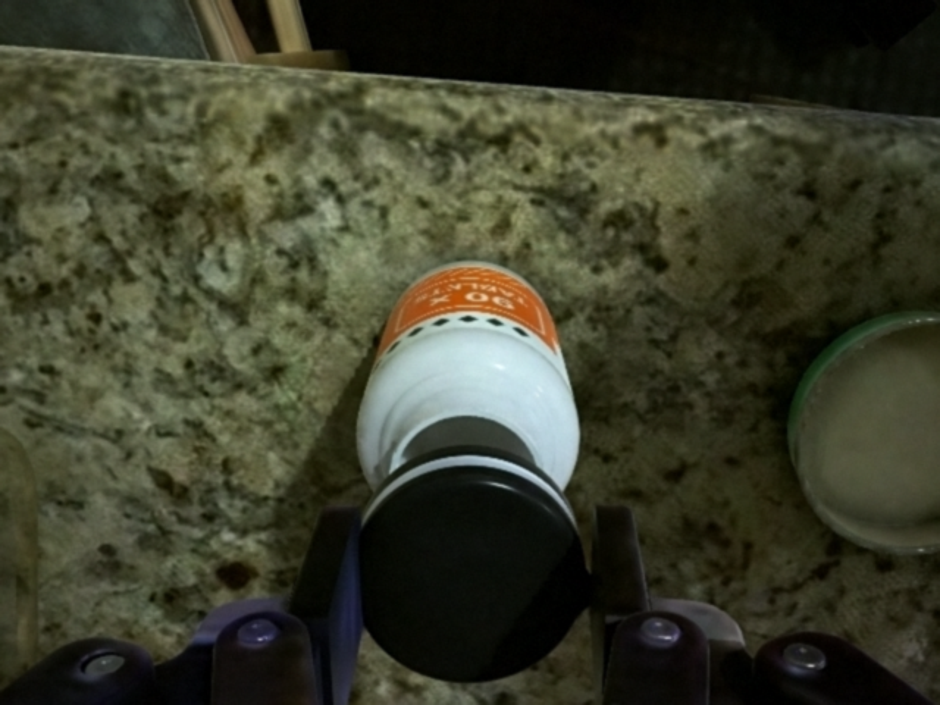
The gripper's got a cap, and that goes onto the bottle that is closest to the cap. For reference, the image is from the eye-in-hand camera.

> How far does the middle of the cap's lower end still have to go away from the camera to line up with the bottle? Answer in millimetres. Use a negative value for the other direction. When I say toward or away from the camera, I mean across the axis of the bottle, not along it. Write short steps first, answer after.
Leading end at (468, 546), bottle at (466, 483)
Gap along the axis ≈ 22.9 mm
Pushed straight on, it lands at (469, 493)
Its miss has a component of 10.5 px further from the camera
Scale that way ≈ 4.53 px/mm
Offset = 10.5 / 4.53 = 2.3 mm
=> -2.3

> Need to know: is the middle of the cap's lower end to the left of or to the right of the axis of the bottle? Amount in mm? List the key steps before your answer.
Leading end at (468, 546), bottle at (466, 483)
Gap along the axis ≈ 22.9 mm
Pushed straight on, it lands at (469, 493)
Its miss has a component of 2.7 px to the right
Scale that way ≈ 4.92 px/mm
Offset = 2.7 / 4.92 = 0.5 mm
=> Right, 0.5 mm
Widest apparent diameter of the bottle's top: 156 px
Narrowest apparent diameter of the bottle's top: 142 px
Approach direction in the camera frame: [0.01, -0.29, 0.96]
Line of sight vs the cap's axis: 27 degrees
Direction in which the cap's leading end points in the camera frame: [-0.01, -0.28, 0.96]
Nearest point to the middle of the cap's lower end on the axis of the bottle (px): (465, 535)
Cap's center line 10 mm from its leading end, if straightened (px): (467, 573)
